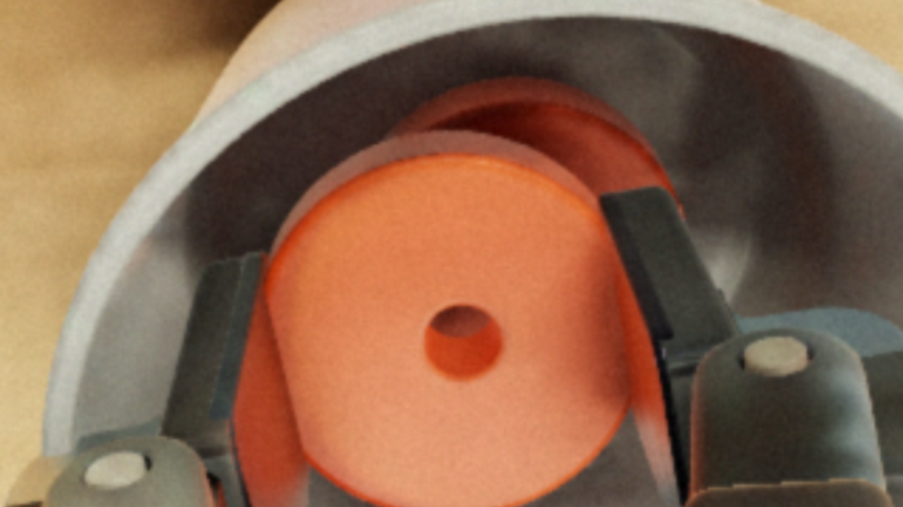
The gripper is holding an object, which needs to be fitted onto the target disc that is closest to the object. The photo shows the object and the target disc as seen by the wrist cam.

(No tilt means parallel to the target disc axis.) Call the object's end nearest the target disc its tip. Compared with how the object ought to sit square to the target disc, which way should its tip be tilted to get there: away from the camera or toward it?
Toward it
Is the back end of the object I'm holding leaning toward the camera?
Yes.
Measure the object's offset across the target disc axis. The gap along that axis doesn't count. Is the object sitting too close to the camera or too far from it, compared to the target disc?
Too close
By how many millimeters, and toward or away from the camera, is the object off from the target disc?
3 mm toward the camera.
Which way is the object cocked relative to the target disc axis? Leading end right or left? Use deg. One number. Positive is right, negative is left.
0
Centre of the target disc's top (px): [518, 265]
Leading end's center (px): [447, 307]
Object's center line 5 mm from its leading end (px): [448, 325]
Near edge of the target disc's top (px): [493, 104]
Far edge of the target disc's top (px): [541, 413]
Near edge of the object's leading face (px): [416, 130]
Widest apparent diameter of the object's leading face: 371 px
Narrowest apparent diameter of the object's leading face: 345 px
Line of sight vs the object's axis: 21°
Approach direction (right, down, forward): [-0.02, -0.37, 0.93]
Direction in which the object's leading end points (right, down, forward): [0.00, -0.29, 0.96]
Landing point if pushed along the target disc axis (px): [440, 249]
